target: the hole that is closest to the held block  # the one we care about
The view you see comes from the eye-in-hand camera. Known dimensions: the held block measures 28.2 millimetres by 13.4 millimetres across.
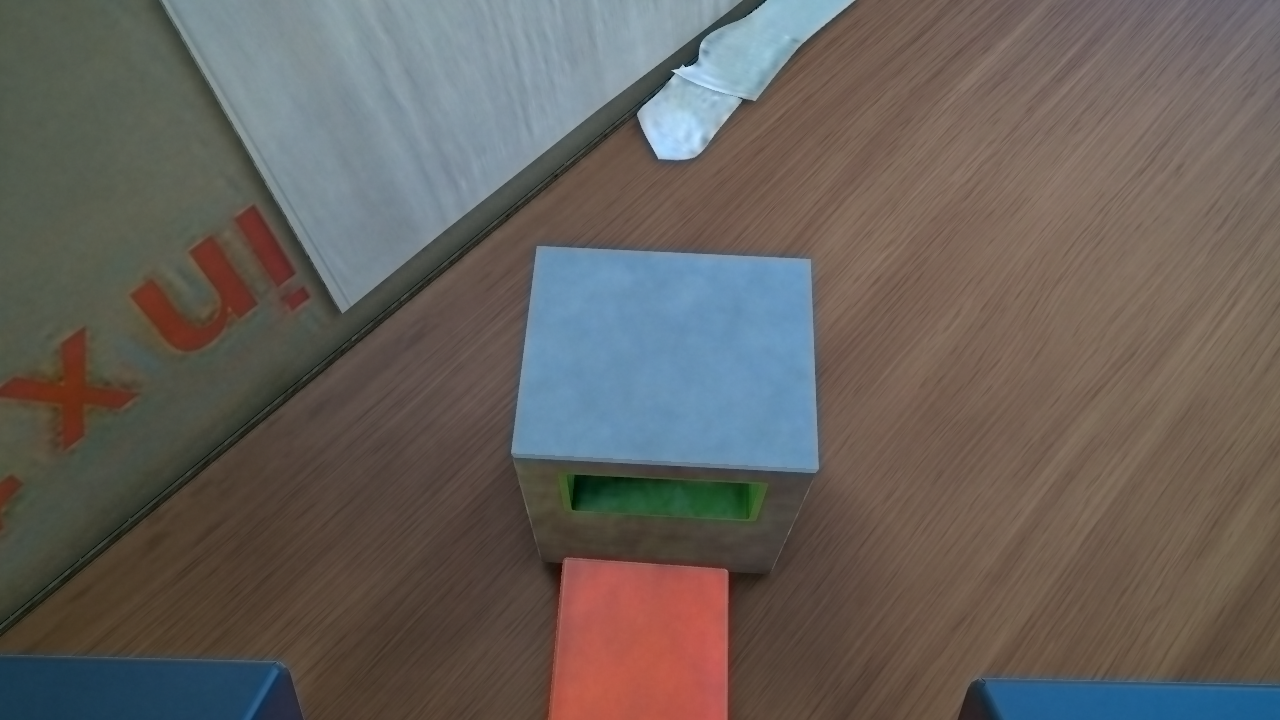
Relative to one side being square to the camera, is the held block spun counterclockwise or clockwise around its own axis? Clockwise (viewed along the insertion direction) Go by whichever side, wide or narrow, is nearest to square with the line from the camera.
clockwise
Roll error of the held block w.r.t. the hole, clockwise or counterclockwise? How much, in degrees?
4° clockwise
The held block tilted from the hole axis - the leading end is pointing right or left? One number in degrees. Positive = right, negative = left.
0
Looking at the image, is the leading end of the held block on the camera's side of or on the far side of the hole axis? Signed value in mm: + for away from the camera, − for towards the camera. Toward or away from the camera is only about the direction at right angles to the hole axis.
3.0
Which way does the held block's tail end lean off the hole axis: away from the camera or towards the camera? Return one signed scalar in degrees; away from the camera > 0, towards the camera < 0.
-1
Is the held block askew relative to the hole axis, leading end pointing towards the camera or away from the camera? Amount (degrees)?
1° away
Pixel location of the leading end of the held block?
[643, 573]
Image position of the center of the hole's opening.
[661, 497]
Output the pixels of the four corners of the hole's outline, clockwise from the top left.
[565, 474], [760, 484], [748, 519], [571, 510]
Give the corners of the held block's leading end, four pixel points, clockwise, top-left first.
[563, 556], [729, 568], [717, 590], [562, 579]
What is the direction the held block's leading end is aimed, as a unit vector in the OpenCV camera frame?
[0.05, -0.87, 0.49]
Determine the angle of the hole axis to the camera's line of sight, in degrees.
70
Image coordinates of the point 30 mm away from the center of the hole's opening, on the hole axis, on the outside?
[653, 670]
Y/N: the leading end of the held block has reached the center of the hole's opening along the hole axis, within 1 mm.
no
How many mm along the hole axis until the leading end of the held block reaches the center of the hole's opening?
13.1 mm
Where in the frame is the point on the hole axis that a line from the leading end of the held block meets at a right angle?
[658, 569]
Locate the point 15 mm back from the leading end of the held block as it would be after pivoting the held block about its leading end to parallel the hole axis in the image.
[638, 661]
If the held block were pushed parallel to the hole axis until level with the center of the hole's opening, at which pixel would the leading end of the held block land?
[646, 502]
